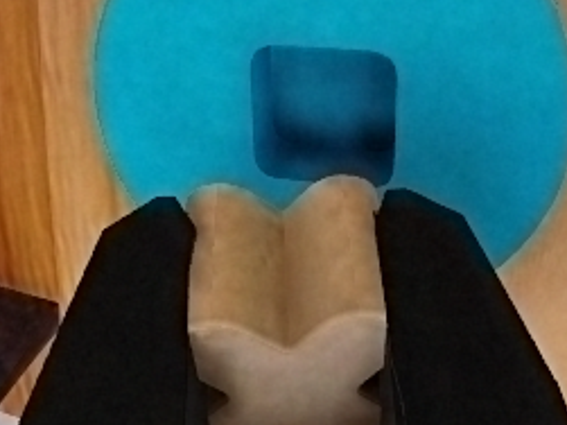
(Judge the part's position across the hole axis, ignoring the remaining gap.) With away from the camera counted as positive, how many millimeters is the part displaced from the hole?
2.5 mm

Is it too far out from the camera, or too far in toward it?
Too far out from the camera, 2.5 mm.

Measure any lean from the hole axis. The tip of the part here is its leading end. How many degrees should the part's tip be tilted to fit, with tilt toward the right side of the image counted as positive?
17°

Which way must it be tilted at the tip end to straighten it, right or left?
right

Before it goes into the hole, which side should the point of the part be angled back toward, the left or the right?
It should be angled back toward the right.

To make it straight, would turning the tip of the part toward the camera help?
No

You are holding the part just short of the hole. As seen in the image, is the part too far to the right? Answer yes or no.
Yes

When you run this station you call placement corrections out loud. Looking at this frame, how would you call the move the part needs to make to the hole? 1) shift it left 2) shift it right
1

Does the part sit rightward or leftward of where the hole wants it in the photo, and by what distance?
Rightward, 2.7 mm

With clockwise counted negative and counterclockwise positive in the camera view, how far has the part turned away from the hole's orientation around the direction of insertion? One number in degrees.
+2°

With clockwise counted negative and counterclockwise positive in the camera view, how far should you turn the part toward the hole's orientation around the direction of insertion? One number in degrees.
-2°
